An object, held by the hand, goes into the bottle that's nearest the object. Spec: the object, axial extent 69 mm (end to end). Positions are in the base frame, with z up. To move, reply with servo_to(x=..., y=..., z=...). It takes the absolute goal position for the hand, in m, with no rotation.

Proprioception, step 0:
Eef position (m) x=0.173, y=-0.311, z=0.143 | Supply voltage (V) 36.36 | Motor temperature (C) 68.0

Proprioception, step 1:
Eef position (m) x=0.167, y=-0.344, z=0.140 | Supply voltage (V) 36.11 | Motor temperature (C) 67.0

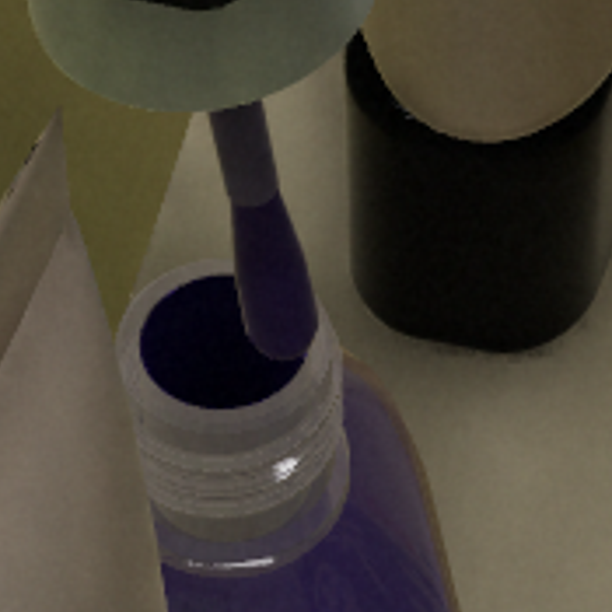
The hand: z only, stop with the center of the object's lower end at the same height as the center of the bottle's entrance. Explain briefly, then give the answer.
Now at x=0.167, y=-0.344, z=0.140
Move by x=0.000, y=0.000, z=-0.006
x: 0.167 + 0.000 = 0.167
y: -0.344 + 0.000 = -0.344
z: 0.140 - 0.006 = 0.134
Answer: servo_to(x=0.167, y=-0.344, z=0.134)
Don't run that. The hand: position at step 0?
x=0.173, y=-0.311, z=0.143
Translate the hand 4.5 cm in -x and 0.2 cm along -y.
servo_to(x=0.122, y=-0.346, z=0.140)
